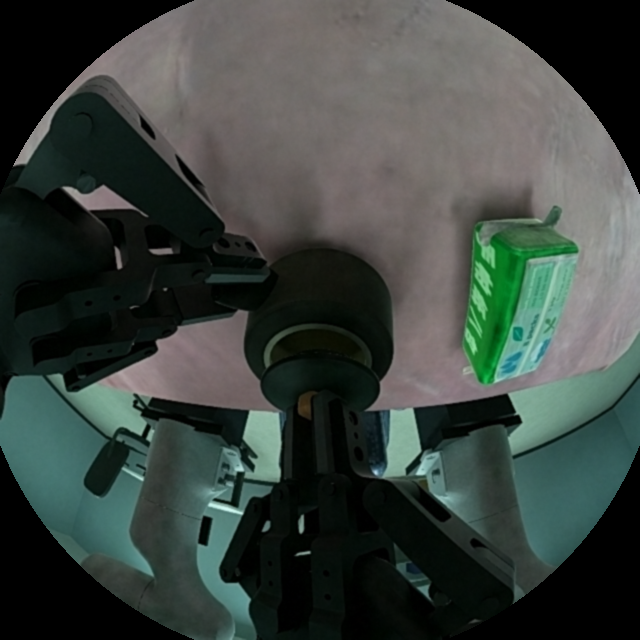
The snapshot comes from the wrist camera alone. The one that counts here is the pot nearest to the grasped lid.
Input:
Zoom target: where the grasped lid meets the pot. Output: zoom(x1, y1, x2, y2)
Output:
zoom(250, 270, 430, 450)
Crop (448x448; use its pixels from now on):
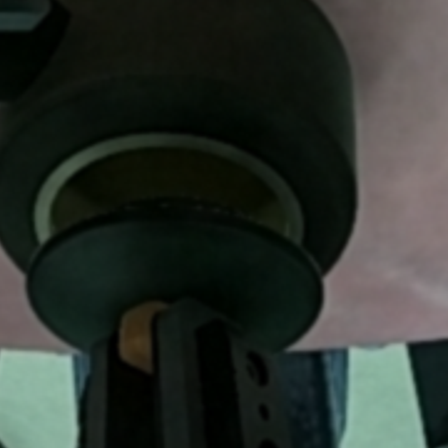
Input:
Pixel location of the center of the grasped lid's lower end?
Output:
(176, 260)
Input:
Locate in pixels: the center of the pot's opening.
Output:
(167, 238)
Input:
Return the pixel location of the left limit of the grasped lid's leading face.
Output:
(79, 253)
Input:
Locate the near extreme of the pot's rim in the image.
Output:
(173, 145)
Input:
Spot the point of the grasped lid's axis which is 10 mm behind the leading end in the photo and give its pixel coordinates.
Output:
(174, 299)
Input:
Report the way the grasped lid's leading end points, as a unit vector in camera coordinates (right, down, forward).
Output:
[0.04, -0.65, 0.75]
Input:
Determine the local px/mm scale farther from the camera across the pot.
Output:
2.9
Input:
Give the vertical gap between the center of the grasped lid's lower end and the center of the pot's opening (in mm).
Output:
6
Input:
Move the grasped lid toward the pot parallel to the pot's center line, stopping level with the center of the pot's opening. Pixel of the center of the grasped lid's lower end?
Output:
(177, 238)
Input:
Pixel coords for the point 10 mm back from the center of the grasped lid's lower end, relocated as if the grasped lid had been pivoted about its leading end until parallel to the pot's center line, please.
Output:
(174, 297)
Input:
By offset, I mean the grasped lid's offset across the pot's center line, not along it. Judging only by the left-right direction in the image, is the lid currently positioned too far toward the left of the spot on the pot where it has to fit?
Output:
No
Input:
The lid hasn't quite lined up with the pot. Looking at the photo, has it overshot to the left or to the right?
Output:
It has overshot to the right.
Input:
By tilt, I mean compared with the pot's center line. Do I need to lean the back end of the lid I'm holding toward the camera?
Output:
Yes.
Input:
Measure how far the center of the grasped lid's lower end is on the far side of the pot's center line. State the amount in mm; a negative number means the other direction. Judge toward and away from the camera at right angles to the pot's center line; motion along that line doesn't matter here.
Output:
0
